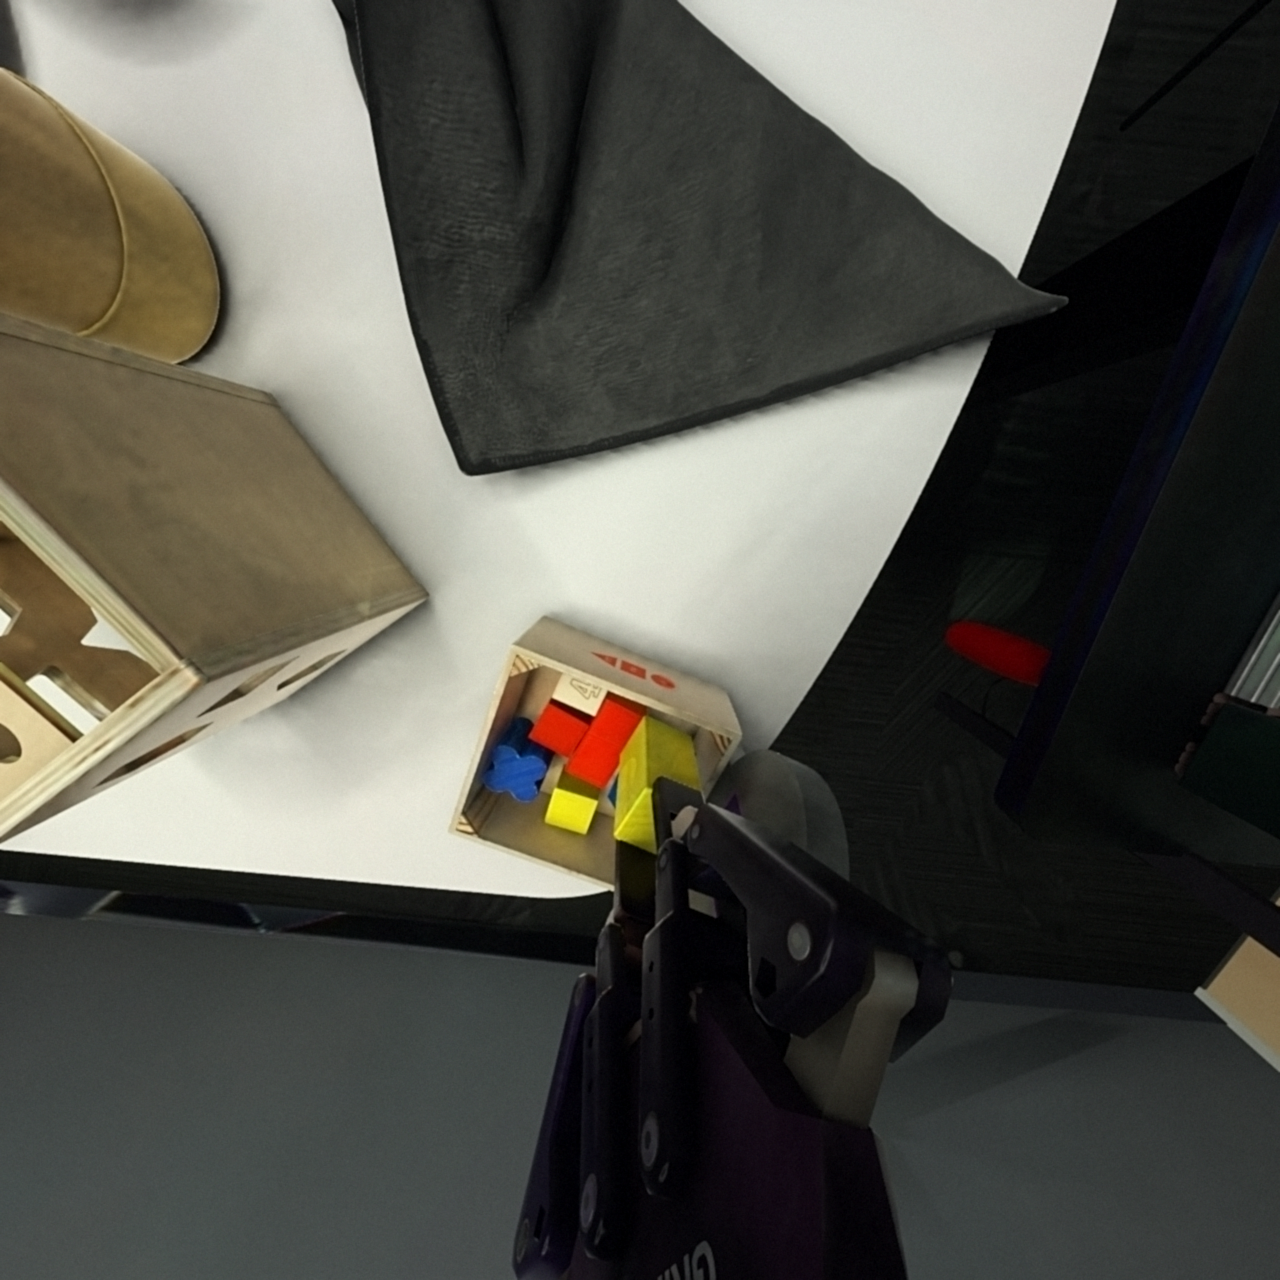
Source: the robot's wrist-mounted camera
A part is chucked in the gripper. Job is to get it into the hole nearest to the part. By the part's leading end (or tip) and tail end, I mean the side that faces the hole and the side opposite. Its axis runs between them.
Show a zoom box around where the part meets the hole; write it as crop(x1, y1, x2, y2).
crop(540, 700, 890, 1050)
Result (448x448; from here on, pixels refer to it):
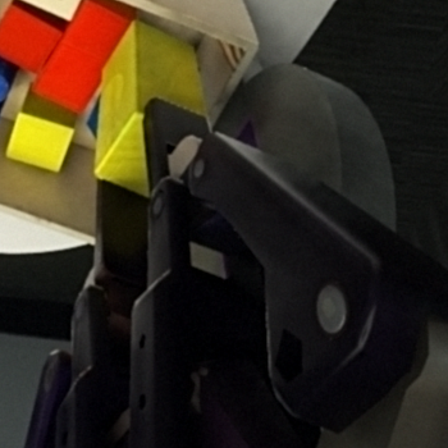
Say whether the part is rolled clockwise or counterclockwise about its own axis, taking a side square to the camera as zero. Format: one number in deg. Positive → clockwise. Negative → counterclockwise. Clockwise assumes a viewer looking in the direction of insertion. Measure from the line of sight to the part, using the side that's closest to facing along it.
34
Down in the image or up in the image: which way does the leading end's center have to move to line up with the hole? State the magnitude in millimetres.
21.2 mm down
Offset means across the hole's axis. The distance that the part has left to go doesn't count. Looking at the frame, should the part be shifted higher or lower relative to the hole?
Lower
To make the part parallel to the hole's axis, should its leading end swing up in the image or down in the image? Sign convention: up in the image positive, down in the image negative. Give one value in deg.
1
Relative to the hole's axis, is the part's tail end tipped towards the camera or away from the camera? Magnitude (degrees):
4° towards
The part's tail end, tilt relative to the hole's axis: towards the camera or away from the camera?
towards
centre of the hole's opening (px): [242, 208]
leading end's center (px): [183, 118]
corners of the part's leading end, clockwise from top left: [195, 46], [215, 148], [169, 209], [160, 96]
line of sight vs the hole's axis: 64°
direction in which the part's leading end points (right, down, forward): [0.88, 0.45, 0.16]
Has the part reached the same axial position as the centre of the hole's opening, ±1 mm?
no
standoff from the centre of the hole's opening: 32.7 mm
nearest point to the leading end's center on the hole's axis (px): [163, 175]
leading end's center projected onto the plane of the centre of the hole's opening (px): [259, 151]
